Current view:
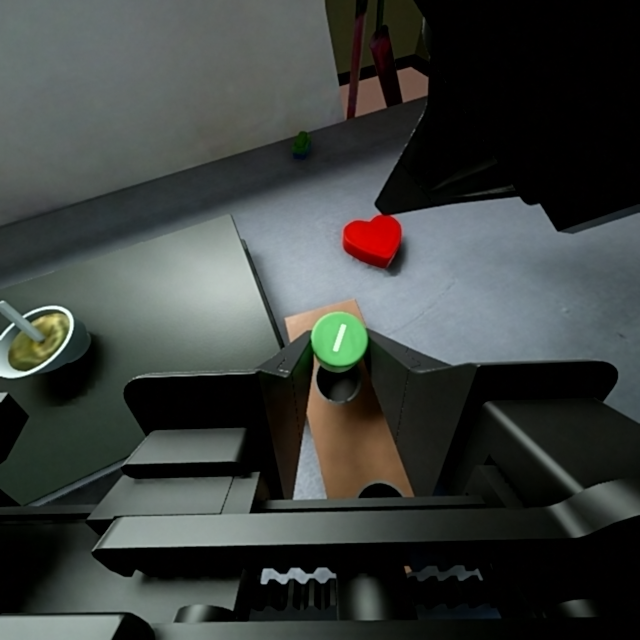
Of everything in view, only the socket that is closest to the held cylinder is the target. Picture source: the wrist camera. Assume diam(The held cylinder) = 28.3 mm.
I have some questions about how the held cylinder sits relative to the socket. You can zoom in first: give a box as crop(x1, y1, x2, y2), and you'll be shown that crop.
crop(290, 300, 430, 440)
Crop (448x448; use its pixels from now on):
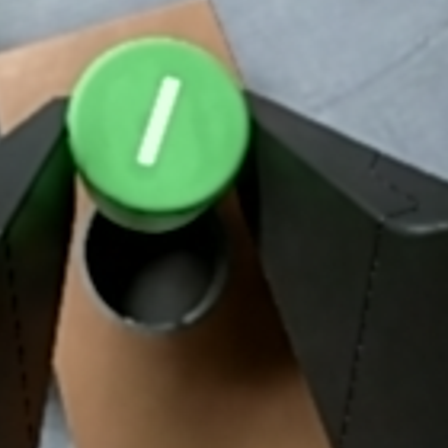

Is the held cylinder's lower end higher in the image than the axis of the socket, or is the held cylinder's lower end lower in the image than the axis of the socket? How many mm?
16.5 mm higher

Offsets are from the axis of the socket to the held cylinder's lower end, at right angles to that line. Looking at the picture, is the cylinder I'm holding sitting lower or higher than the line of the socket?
higher

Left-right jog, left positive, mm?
-1.1 mm

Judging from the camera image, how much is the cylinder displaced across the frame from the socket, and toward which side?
1.1 mm toward the left

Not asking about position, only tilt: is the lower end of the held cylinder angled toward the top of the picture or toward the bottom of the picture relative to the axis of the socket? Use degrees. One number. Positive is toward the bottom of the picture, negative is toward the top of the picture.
-1
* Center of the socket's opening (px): [155, 249]
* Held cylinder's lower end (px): [149, 158]
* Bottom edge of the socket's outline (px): [158, 328]
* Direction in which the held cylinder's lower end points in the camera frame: [0.03, 0.36, 0.93]
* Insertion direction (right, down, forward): [0.03, 0.37, 0.93]
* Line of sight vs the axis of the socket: 6°

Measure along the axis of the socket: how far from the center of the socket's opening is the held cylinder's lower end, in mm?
Hard to tell when looking along the axis: about 0 to 12 mm. A side view would settle it.
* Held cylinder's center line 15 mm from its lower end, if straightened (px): [154, 139]
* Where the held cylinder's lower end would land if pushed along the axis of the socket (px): [147, 168]
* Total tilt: 1°
